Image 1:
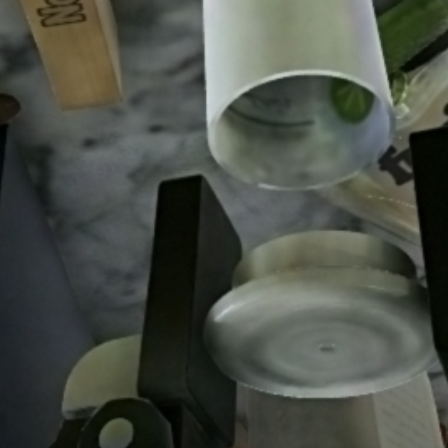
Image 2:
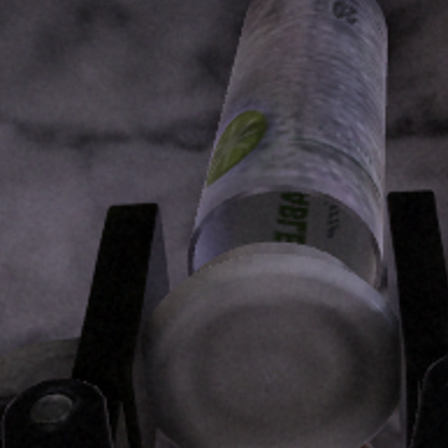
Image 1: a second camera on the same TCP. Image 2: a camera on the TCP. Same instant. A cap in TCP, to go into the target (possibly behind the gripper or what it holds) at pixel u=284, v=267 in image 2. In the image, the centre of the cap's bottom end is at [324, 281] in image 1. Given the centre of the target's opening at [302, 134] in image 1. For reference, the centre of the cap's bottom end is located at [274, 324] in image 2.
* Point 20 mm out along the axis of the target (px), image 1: [315, 239]
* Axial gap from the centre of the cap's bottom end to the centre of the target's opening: 2.3 cm
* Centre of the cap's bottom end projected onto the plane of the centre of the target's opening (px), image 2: [287, 229]
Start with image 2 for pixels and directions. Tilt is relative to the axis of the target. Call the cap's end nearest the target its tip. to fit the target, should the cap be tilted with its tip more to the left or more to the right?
right
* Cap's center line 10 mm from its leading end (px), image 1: [327, 342]
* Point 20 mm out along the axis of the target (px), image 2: [273, 350]
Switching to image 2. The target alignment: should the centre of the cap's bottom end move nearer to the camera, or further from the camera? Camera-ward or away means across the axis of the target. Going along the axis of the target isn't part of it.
Further
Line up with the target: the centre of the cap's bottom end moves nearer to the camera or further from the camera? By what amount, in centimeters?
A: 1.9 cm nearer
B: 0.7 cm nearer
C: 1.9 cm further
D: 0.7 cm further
D
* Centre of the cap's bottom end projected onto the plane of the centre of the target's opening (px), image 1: [309, 160]
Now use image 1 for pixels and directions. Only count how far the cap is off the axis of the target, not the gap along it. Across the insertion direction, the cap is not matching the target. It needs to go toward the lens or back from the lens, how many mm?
Toward the lens, 7 mm.
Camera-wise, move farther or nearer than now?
Nearer
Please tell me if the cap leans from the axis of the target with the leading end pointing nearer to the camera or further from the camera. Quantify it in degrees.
Nearer, 0.3 degrees
